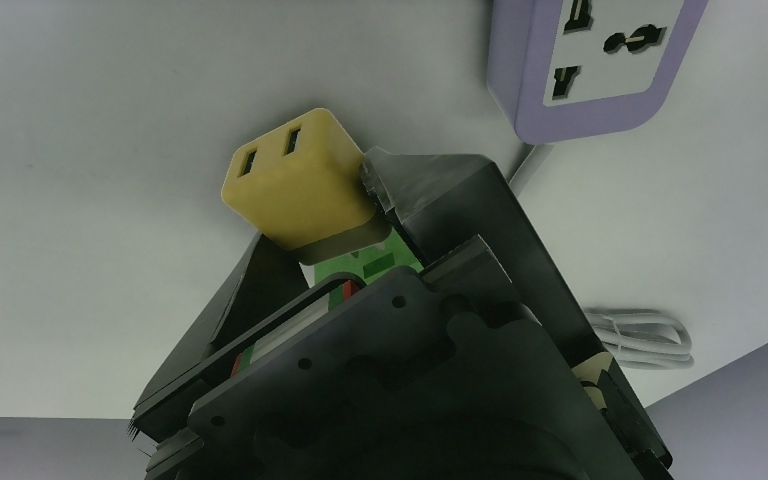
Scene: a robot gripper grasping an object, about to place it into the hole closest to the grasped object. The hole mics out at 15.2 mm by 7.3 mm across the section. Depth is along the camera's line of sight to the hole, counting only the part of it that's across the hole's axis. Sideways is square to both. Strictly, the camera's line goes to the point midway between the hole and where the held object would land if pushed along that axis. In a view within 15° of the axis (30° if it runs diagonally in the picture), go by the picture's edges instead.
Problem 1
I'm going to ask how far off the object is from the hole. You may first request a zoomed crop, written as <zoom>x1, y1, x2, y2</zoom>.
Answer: <zoom>290, 170, 460, 340</zoom>
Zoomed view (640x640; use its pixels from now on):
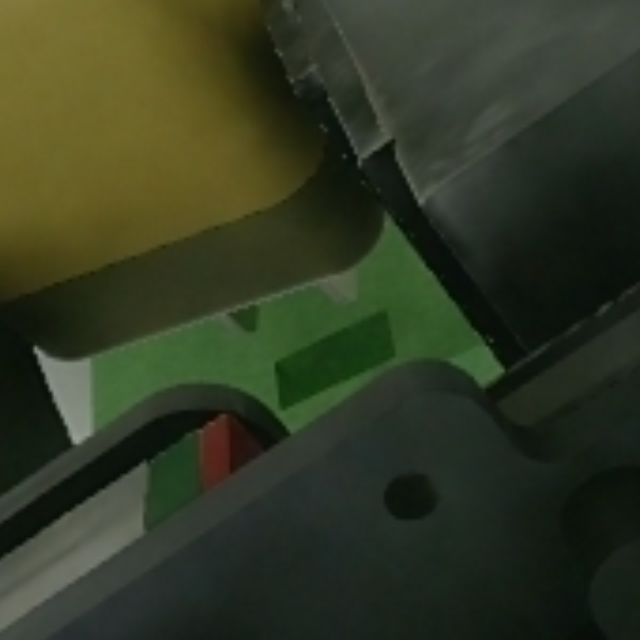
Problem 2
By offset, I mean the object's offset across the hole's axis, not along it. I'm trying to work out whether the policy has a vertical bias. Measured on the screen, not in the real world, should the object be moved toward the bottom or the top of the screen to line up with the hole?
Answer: Bottom
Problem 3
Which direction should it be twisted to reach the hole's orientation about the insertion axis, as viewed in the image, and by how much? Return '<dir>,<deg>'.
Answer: counterclockwise,10
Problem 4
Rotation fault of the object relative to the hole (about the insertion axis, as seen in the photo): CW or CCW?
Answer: CW
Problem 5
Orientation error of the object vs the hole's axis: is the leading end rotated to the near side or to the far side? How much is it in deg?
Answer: Far side, 1°
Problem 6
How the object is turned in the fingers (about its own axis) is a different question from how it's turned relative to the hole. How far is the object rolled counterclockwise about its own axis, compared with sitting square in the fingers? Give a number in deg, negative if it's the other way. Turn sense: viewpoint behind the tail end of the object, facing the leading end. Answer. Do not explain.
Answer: -21
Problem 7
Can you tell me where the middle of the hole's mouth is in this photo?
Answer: (333, 359)
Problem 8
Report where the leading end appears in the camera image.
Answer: (302, 305)
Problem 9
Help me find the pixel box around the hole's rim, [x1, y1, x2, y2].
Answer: [274, 307, 395, 411]
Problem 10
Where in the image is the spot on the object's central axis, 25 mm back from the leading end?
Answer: (172, 175)
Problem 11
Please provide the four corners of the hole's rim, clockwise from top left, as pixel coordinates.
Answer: (274, 362), (386, 307), (395, 357), (280, 411)
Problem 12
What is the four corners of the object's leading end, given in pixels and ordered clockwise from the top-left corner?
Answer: (249, 304), (358, 267), (357, 306), (246, 342)
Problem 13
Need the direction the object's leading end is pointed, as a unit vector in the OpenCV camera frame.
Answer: [0.49, 0.53, 0.69]
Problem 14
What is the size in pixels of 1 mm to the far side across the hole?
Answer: 6.2
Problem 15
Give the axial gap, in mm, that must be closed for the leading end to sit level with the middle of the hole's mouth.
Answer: 8.8 mm
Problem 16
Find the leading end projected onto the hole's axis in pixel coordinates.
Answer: (292, 319)
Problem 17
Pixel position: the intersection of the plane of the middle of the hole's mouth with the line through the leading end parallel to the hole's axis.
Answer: (342, 345)
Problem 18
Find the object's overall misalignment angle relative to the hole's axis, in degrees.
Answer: 1°
